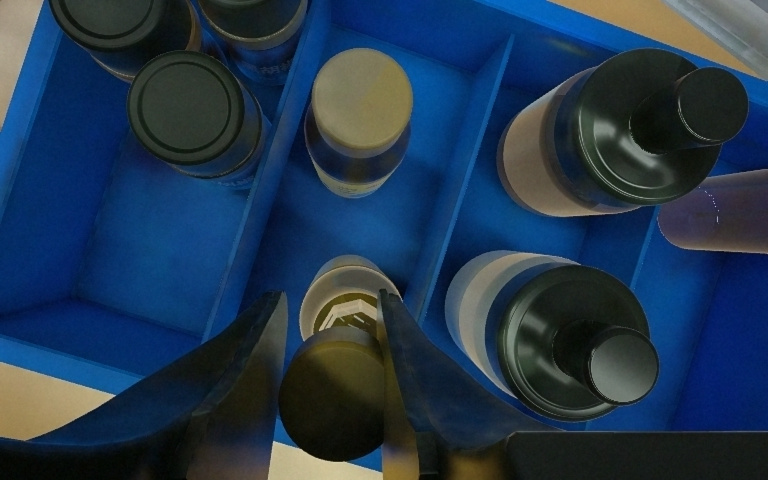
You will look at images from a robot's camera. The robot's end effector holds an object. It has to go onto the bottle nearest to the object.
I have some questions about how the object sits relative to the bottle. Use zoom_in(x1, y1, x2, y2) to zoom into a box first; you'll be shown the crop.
zoom_in(250, 240, 490, 480)
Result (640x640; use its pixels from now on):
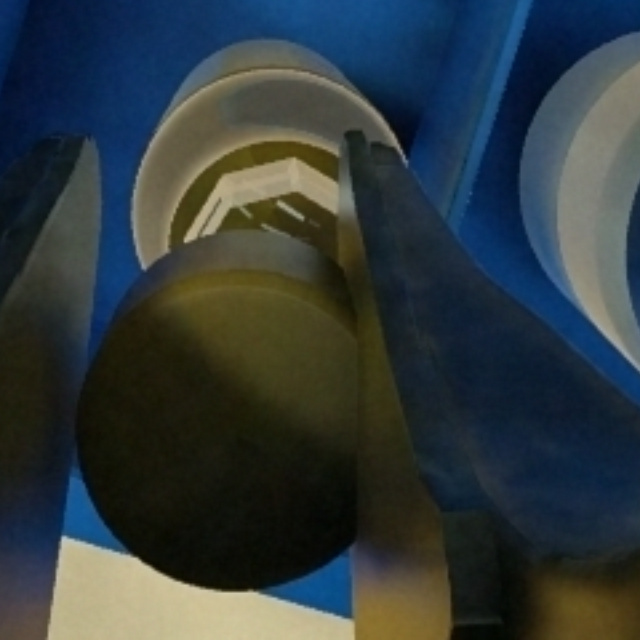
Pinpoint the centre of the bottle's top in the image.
(282, 280)
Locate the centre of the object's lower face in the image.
(244, 370)
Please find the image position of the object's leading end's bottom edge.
(244, 511)
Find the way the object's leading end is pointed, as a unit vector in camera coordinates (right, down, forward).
[-0.05, -0.03, 1.00]
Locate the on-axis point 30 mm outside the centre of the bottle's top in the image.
(292, 356)
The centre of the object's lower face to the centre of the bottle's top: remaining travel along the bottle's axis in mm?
Unclear when looking along the axis: probably 0 to 14 mm. A look from the side would help.
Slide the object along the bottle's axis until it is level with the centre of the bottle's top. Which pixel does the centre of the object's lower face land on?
(244, 344)
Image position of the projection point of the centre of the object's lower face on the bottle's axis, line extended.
(285, 301)
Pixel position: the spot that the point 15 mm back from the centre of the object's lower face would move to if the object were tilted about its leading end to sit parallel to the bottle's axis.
(244, 417)
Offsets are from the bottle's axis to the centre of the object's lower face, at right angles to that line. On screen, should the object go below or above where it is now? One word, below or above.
above
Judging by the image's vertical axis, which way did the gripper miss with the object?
Down
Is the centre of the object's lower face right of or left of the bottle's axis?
Left
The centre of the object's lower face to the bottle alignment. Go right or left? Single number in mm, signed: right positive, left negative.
4
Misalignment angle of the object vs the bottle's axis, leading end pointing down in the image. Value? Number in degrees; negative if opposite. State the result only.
-1
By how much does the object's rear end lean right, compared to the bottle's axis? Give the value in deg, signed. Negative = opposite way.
-1
